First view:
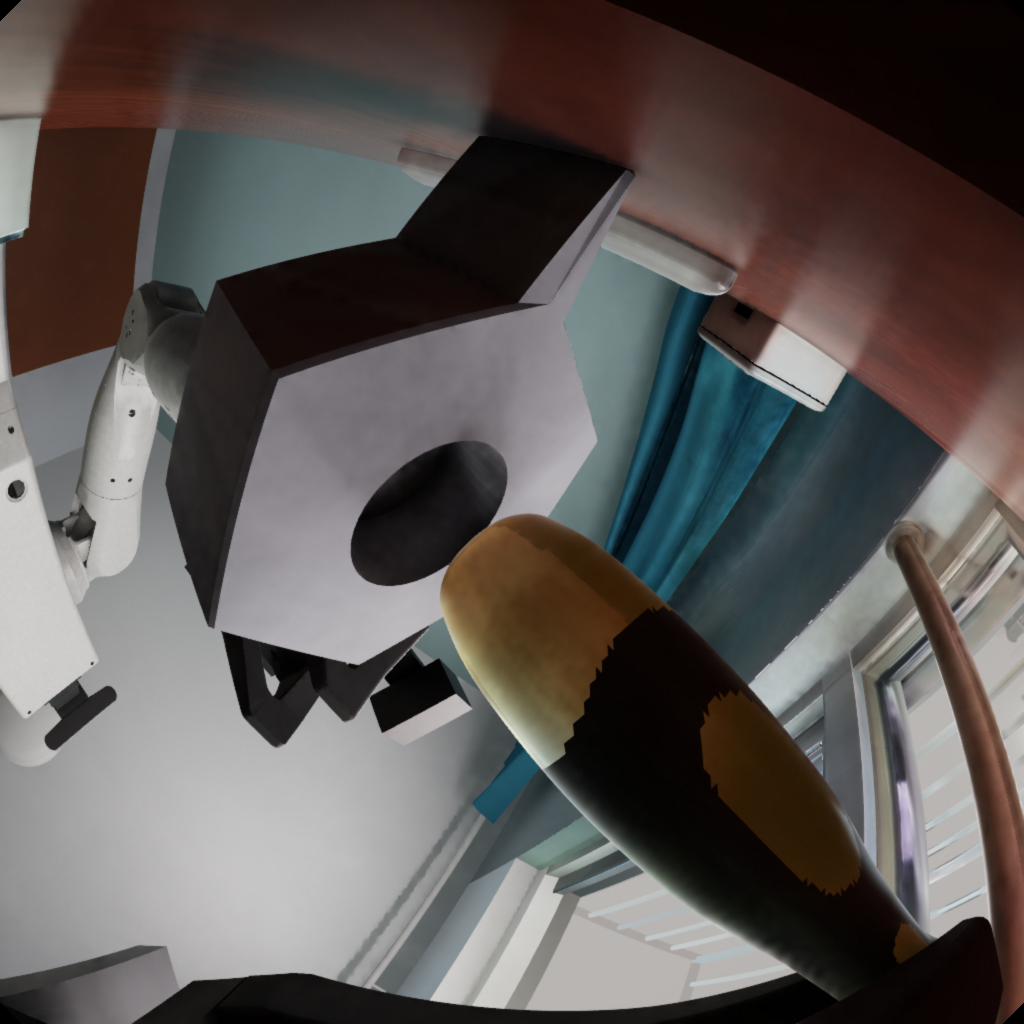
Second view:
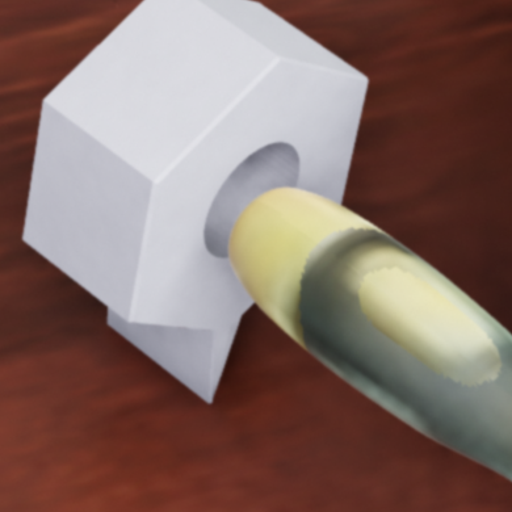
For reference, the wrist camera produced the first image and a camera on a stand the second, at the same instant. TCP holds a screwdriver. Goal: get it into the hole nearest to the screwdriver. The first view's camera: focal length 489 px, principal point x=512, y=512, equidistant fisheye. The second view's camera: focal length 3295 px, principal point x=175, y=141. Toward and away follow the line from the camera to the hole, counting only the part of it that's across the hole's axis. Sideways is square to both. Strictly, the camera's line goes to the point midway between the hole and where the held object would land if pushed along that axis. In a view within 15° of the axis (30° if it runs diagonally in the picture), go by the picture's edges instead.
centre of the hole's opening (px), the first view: x=434, y=519
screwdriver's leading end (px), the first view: x=480, y=548
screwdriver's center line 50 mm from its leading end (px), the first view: x=789, y=874
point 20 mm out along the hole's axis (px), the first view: x=556, y=657
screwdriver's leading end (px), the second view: x=255, y=222
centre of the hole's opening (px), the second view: x=252, y=200
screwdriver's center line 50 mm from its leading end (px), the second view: x=490, y=402
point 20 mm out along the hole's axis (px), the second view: x=348, y=271
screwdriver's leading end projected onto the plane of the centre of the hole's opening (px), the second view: x=234, y=206
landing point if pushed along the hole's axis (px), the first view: x=457, y=522
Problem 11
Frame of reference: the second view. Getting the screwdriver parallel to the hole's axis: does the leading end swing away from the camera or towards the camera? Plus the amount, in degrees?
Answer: towards, 6°
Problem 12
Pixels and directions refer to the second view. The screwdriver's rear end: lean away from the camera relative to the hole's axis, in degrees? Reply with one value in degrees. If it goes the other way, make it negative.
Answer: -6
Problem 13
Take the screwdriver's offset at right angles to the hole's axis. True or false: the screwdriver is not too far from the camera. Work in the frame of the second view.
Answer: True
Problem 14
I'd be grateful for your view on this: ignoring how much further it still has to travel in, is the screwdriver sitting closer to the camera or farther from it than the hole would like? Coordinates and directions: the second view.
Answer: closer
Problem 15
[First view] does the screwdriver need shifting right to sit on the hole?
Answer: no
